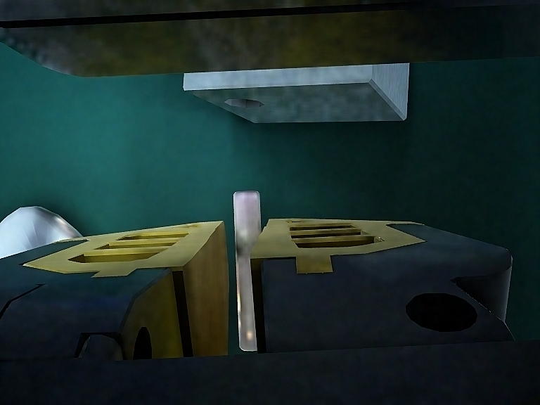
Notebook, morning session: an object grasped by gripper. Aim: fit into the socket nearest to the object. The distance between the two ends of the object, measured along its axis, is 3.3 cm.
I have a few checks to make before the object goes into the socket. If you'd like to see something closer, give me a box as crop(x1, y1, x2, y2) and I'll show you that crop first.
crop(70, 85, 390, 405)
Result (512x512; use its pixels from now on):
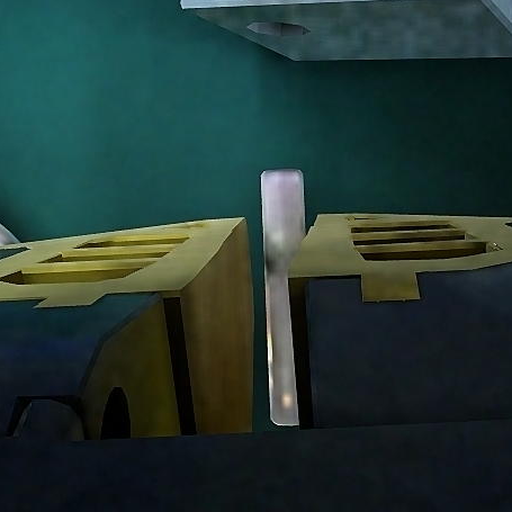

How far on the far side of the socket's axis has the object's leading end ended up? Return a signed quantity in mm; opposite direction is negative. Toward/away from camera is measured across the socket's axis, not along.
-1.8

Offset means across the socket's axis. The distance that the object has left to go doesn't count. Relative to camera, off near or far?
Near

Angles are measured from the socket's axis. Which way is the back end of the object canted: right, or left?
It's canted right.

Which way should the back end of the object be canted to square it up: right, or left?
It should be canted left.

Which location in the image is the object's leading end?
[281, 170]

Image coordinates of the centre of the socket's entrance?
[278, 29]

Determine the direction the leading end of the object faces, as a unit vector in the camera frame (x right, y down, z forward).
[-0.04, -1.00, 0.06]

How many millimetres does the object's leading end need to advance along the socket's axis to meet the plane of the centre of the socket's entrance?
19.2 mm

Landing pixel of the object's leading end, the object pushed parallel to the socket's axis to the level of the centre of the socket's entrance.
[291, 27]
